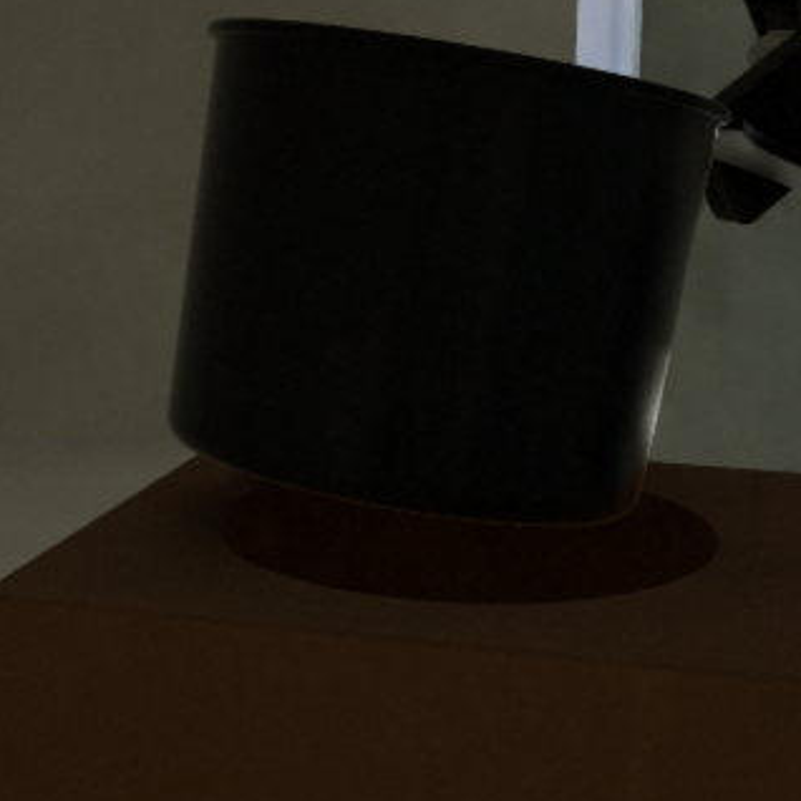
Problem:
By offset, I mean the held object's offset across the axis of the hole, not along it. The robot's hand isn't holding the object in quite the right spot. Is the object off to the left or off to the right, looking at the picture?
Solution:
It's off to the left.
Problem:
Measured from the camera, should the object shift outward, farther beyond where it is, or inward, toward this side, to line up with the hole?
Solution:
Inward
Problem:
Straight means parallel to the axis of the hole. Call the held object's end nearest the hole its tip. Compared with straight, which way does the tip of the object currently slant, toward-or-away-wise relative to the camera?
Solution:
Toward the camera
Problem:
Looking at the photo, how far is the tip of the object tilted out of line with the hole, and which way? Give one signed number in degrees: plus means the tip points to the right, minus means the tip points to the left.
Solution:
-8.2°
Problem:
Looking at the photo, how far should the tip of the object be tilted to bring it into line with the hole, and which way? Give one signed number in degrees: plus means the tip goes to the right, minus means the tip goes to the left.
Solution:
8.2°
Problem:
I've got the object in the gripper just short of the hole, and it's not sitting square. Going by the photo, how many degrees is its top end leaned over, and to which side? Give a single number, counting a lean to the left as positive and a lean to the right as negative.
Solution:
-8.2°
